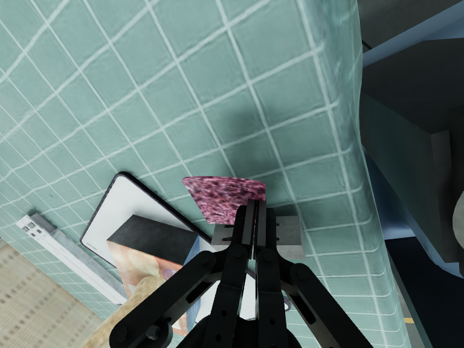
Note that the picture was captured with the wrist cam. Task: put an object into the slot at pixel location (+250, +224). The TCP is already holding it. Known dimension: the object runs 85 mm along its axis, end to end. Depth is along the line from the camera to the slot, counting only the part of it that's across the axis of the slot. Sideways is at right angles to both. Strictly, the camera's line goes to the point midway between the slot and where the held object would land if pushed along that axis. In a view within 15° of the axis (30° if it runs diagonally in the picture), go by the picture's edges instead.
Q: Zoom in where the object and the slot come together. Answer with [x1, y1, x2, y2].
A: [130, 100, 300, 270]
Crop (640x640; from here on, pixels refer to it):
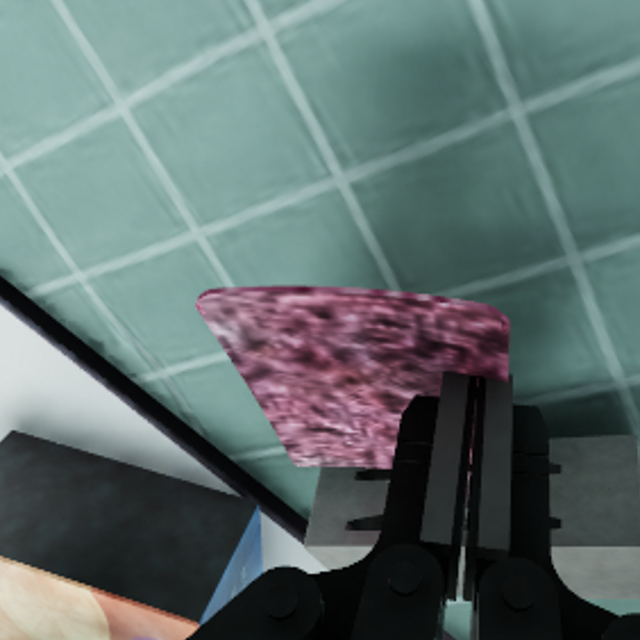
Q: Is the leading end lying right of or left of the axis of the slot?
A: Left
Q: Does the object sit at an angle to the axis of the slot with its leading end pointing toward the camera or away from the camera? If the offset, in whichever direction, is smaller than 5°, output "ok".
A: Away
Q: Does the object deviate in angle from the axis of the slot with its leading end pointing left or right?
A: Left
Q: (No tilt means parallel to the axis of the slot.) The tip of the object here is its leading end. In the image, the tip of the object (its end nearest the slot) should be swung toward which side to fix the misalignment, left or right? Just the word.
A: right
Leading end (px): (398, 471)
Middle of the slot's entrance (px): (453, 467)
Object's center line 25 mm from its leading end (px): (387, 434)
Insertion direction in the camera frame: [0.36, 0.64, 0.68]
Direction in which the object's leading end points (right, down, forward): [0.12, 0.56, 0.82]
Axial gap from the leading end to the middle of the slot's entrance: 6.6 mm
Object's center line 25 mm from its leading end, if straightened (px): (362, 422)
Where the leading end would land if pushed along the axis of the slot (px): (407, 483)
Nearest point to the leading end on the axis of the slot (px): (445, 455)
